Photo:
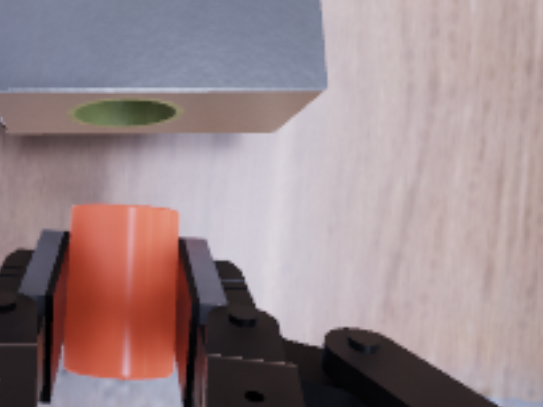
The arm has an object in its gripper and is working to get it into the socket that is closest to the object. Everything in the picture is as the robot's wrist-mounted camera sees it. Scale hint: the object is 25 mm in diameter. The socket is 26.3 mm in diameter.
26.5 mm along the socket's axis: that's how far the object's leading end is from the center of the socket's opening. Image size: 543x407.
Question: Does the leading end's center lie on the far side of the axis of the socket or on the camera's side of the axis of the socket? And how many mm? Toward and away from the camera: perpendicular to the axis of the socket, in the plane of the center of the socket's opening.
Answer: Unclear from this view: somewhere between 18.0 mm to the camera's side and 6.0 mm to the camera's side. A closer look or another angle would help.
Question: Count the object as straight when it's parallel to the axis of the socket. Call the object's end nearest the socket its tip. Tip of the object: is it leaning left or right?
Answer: Right.
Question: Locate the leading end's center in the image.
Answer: (125, 209)
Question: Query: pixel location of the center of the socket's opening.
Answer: (125, 113)
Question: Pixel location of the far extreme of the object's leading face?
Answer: (125, 214)
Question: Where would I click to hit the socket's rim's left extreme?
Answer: (74, 115)
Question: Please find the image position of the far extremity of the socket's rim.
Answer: (125, 126)
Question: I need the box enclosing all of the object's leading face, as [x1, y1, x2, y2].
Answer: [71, 203, 179, 215]
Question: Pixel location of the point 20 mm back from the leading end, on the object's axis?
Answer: (121, 298)
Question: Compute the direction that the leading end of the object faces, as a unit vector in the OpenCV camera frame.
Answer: [0.05, -0.98, 0.18]
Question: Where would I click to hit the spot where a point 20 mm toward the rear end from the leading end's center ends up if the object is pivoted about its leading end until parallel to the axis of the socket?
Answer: (127, 298)
